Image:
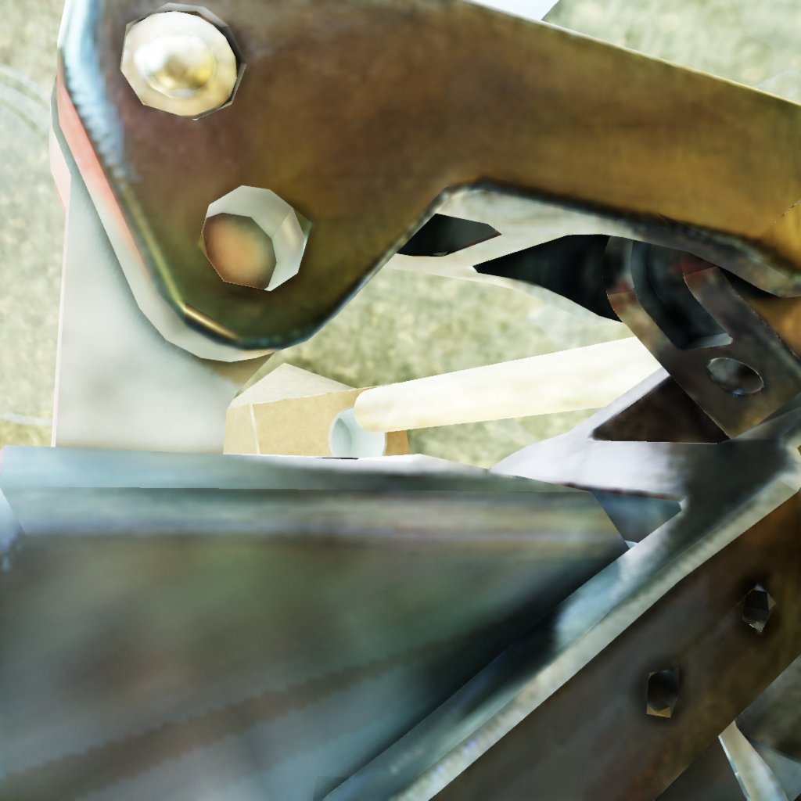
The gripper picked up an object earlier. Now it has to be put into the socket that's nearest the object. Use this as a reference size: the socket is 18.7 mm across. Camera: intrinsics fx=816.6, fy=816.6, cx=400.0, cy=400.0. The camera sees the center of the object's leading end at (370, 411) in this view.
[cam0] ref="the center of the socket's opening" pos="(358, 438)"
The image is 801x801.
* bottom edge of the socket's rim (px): (362, 470)
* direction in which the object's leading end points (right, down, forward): [-0.52, 0.09, 0.85]
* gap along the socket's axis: 4.9 mm
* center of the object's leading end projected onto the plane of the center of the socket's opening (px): (362, 413)
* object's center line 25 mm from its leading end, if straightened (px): (418, 404)
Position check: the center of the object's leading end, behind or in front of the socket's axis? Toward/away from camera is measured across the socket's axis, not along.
behind
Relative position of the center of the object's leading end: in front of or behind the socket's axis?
behind
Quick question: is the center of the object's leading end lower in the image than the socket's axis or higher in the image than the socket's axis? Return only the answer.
higher
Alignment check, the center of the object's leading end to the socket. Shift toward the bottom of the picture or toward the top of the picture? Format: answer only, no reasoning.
down
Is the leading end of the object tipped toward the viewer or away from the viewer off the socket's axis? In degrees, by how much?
1° away
